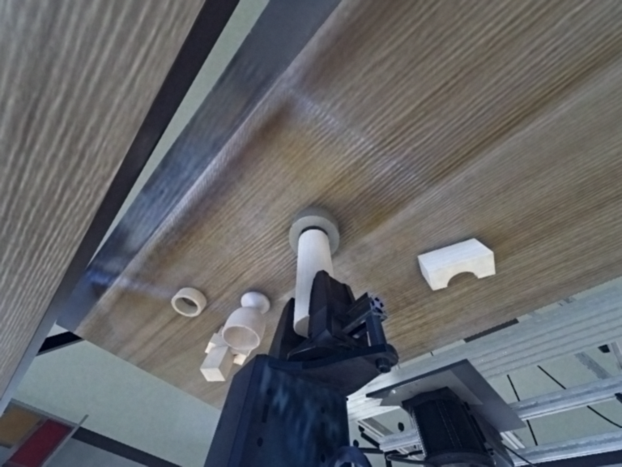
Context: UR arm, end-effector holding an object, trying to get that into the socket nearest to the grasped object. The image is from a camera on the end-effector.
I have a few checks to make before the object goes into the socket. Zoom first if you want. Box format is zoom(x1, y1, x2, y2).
zoom(260, 200, 360, 300)
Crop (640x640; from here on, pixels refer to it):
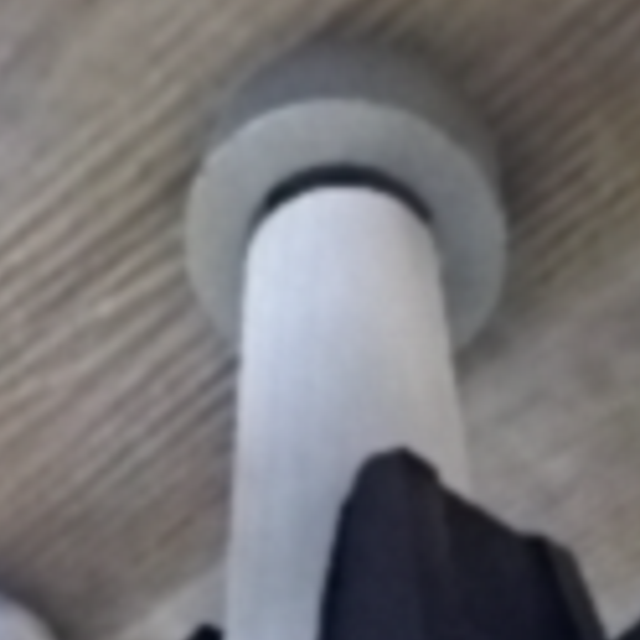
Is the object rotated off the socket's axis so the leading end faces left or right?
Left
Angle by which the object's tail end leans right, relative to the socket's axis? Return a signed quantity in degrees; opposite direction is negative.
+6
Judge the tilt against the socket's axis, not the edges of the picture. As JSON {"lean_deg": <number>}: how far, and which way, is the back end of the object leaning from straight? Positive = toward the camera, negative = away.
{"lean_deg": -7}
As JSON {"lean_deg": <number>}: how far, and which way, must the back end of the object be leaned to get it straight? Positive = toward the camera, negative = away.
{"lean_deg": 7}
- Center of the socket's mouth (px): (343, 253)
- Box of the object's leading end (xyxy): [247, 187, 435, 339]
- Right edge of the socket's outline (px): (441, 265)
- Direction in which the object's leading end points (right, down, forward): [-0.02, -0.56, 0.83]
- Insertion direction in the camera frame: [0.07, -0.45, 0.89]
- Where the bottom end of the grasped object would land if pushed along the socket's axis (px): (343, 254)
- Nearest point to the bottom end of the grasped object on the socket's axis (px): (341, 266)
